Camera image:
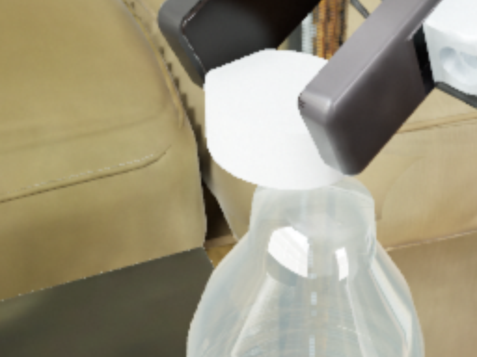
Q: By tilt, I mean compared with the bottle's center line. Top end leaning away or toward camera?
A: away
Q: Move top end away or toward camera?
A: toward
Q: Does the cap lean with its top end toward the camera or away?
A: away
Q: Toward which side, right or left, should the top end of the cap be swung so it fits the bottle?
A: left
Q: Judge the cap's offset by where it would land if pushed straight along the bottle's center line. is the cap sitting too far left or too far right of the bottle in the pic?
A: too far left
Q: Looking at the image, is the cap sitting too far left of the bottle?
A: Yes
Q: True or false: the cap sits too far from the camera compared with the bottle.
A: True
